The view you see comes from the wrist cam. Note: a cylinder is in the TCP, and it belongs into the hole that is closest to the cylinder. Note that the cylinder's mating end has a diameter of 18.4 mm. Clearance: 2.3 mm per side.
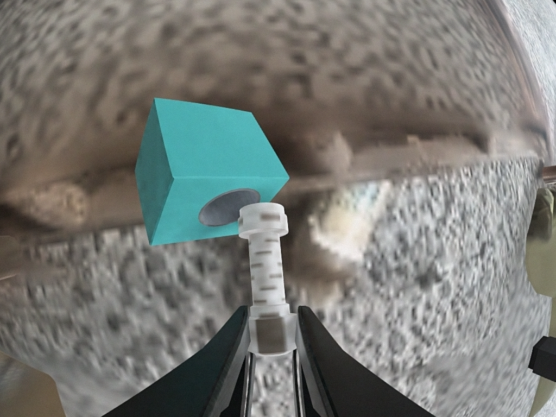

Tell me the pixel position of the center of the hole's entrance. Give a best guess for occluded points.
[230, 208]
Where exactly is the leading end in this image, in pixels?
[261, 208]
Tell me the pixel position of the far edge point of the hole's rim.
[236, 219]
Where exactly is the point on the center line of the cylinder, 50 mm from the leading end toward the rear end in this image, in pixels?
[272, 341]
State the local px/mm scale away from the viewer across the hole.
1.2
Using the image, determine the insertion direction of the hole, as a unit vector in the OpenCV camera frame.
[-0.42, -0.82, 0.39]
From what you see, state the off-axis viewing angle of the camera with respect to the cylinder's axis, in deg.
72°
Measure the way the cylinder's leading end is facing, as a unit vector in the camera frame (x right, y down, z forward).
[-0.09, -0.95, 0.31]
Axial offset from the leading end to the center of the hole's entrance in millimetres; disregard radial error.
5.0 mm
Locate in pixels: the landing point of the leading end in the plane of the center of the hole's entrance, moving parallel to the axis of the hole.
[256, 198]
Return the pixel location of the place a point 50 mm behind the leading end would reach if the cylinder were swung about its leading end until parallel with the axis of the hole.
[321, 330]
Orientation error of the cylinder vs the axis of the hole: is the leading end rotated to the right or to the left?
Right
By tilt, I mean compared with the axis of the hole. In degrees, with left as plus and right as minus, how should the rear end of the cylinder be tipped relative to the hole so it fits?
-20°
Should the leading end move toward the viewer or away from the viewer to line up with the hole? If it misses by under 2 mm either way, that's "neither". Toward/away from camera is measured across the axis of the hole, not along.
neither
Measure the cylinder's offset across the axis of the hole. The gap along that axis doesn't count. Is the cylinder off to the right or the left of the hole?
It's off to the right.
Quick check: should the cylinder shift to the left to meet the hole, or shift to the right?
It should shift to the left.
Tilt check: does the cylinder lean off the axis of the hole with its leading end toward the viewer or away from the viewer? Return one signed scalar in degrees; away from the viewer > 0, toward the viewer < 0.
-6
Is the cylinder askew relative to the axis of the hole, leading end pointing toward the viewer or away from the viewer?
Toward
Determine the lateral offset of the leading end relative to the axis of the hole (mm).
11.2 mm
